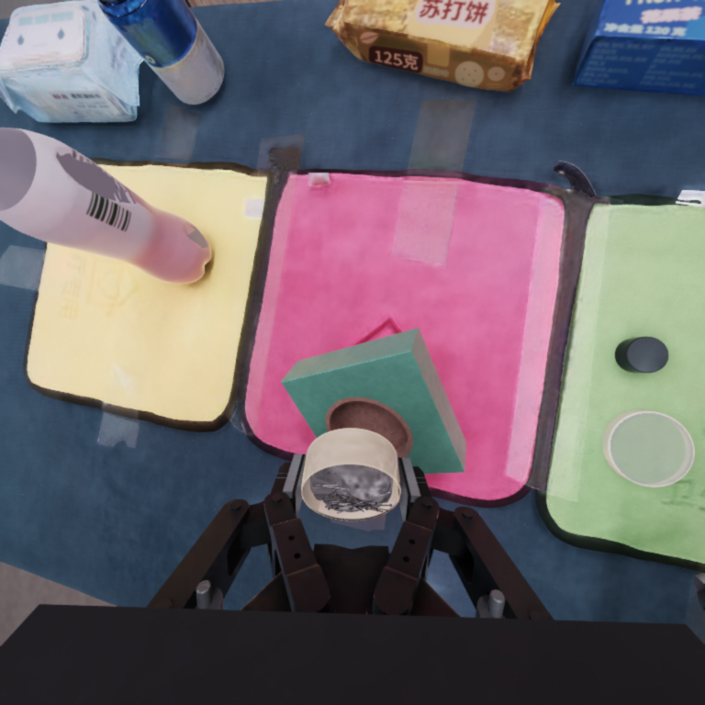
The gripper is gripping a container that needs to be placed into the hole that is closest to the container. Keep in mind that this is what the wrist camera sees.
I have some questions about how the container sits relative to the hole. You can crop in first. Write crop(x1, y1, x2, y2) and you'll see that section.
crop(260, 340, 470, 550)
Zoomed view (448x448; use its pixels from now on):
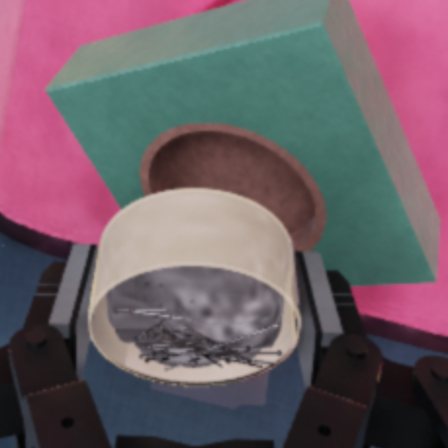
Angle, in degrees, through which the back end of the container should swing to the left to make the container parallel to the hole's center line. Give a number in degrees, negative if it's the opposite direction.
18
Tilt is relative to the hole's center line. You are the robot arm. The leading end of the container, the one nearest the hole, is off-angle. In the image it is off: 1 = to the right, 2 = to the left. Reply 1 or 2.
2
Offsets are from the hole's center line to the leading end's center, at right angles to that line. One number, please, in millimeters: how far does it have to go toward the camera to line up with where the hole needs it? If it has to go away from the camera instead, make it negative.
-9.8 mm
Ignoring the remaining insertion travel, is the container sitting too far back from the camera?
No.
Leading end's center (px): (195, 254)
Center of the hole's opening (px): (229, 199)
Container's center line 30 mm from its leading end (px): (194, 348)
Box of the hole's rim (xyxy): [148, 131, 315, 260]
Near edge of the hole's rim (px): (253, 140)
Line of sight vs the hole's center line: 49°
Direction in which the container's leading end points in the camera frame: [0.02, -0.57, 0.82]
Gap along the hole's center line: 33.8 mm
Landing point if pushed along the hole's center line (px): (227, 177)
